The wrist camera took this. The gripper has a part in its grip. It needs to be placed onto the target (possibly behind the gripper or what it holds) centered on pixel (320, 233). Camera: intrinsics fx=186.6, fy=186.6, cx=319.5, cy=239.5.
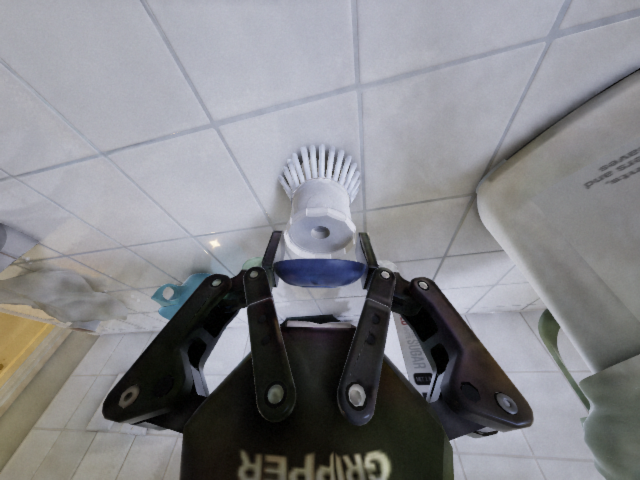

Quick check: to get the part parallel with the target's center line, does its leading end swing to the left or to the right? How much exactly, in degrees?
0.4 degrees right
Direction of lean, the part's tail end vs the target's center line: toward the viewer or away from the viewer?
away
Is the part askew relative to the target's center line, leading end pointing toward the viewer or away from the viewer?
toward
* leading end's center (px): (319, 265)
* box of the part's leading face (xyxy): [273, 257, 365, 269]
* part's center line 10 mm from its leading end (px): (319, 280)
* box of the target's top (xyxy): [285, 206, 354, 254]
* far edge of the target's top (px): (319, 254)
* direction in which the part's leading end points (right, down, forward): [0.01, -0.97, 0.26]
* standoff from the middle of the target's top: 28.0 mm
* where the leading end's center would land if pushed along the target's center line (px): (320, 233)
